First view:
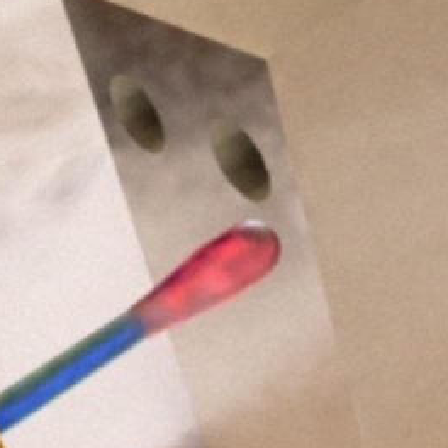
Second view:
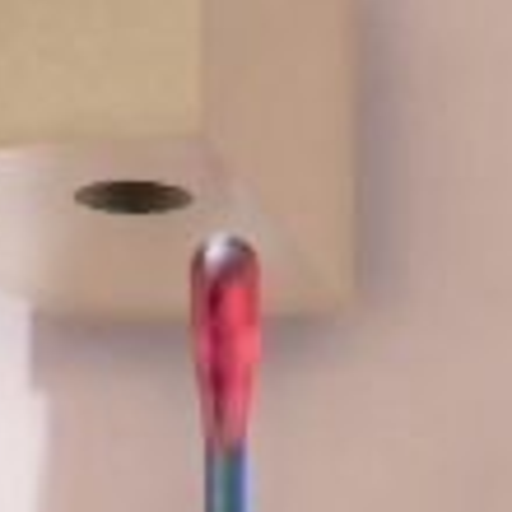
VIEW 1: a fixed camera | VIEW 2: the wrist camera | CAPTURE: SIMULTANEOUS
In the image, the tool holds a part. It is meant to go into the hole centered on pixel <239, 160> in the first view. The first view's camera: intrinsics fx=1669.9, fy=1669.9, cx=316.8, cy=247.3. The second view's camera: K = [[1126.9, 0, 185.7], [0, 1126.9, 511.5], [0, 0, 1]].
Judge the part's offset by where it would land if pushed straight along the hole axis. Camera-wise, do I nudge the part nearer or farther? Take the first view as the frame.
farther

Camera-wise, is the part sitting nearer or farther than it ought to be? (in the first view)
nearer

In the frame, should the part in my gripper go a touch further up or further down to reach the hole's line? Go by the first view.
up

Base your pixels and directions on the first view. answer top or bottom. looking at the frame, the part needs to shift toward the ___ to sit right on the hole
top
